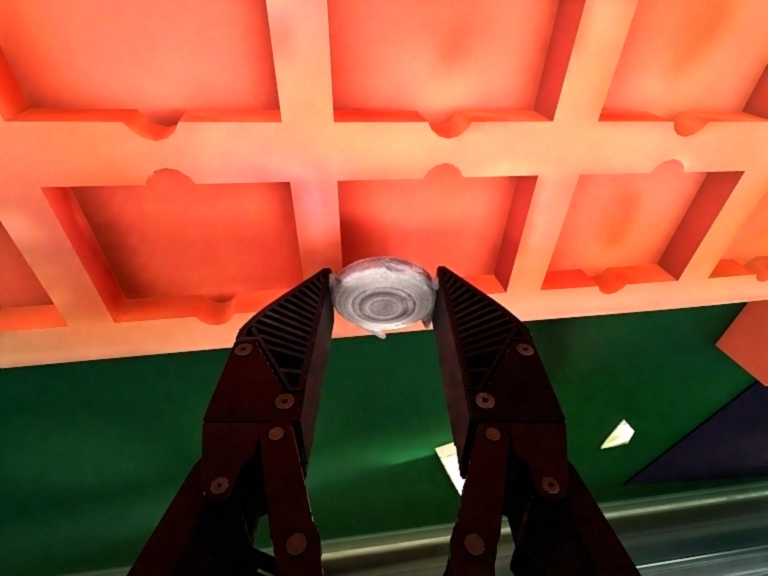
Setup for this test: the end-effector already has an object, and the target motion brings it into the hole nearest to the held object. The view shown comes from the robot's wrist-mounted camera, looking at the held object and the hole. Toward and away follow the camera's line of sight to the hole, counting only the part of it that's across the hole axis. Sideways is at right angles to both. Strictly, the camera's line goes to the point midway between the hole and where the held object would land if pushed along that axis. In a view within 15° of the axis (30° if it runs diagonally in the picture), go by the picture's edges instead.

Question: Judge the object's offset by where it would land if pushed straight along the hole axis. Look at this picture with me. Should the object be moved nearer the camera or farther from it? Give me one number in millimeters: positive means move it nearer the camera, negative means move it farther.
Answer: +0.9 mm
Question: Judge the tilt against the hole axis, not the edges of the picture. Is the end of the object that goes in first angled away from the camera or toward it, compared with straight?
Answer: toward
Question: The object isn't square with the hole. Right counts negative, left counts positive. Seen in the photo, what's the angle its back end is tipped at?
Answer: 14.0°
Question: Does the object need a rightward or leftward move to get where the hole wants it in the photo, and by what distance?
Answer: Rightward, 26.4 mm
